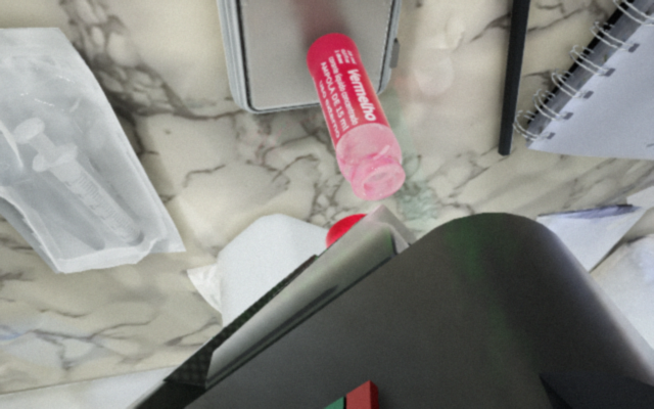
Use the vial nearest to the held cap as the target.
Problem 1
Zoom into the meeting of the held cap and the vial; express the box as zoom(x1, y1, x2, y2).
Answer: zoom(220, 120, 430, 330)
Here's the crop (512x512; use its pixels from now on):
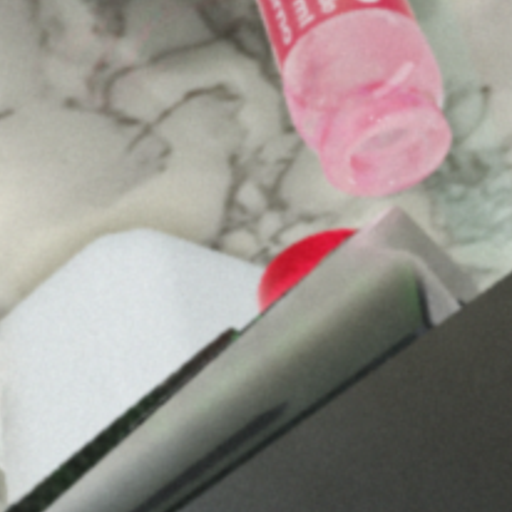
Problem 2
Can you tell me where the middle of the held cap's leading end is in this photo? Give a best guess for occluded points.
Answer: (333, 287)
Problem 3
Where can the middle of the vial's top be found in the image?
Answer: (389, 158)
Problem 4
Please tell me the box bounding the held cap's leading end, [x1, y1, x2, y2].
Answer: [256, 226, 410, 343]
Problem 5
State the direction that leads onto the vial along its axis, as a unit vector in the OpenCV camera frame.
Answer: [-0.22, -0.78, 0.58]
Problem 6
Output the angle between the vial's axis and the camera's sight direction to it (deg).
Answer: 54
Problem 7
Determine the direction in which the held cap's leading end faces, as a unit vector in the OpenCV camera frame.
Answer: [-0.15, -0.62, 0.77]
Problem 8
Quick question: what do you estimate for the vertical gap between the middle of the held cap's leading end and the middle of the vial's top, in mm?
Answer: 19.5
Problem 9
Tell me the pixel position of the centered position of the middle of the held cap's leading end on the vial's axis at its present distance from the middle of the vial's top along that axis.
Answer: (440, 295)
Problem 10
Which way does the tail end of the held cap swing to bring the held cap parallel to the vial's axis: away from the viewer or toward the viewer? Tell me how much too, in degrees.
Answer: 15° away
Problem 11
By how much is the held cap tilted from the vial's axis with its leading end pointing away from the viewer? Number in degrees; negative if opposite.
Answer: +15
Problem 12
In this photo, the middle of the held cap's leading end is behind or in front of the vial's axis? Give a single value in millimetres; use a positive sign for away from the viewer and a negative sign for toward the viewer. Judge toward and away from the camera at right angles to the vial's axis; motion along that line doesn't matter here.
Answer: -8.7
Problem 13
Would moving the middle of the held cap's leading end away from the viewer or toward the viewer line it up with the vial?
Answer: Away
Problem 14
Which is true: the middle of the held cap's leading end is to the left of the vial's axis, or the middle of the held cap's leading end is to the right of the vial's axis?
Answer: Left
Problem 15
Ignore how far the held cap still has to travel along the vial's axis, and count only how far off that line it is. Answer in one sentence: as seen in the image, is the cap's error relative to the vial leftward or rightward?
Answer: Its error is leftward.
